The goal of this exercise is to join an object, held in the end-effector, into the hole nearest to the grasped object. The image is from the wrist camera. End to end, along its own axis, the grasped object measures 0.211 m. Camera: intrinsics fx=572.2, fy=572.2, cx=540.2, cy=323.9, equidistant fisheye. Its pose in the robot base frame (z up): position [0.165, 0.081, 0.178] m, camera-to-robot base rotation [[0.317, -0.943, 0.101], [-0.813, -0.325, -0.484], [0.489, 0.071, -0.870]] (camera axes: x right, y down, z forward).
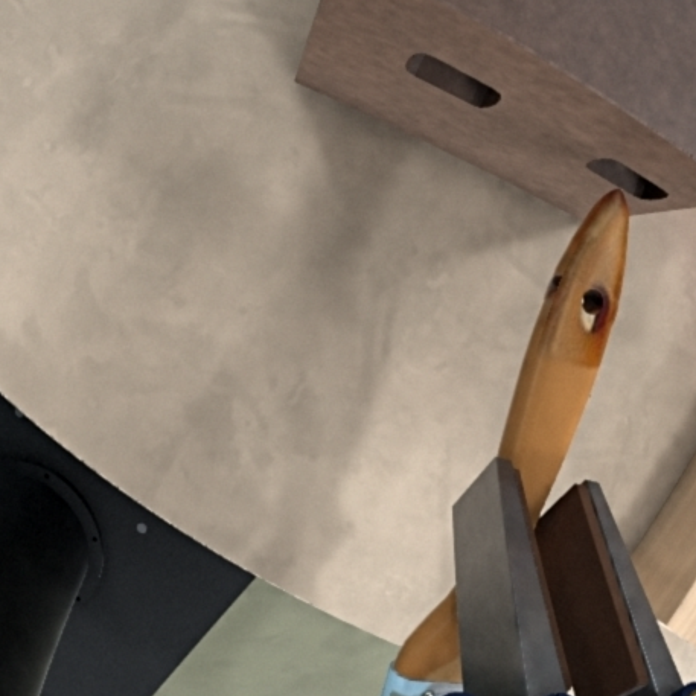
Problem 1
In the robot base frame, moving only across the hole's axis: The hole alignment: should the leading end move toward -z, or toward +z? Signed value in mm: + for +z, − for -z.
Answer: -4.9
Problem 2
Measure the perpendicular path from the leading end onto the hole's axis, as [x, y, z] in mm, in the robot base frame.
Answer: [0.0, -5.2, -4.9]
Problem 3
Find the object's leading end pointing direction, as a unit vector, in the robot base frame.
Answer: [1.00, 0.00, 0.00]
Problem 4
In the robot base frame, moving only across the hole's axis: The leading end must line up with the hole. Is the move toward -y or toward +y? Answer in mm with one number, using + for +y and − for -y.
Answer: -5.2
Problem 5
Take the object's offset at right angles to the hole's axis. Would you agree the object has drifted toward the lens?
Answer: Yes
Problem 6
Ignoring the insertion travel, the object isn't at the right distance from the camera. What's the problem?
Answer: It's too close to the camera.
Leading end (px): [618, 190]
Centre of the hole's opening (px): [627, 180]
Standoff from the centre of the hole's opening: 6.4 mm
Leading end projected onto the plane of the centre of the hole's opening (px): [624, 169]
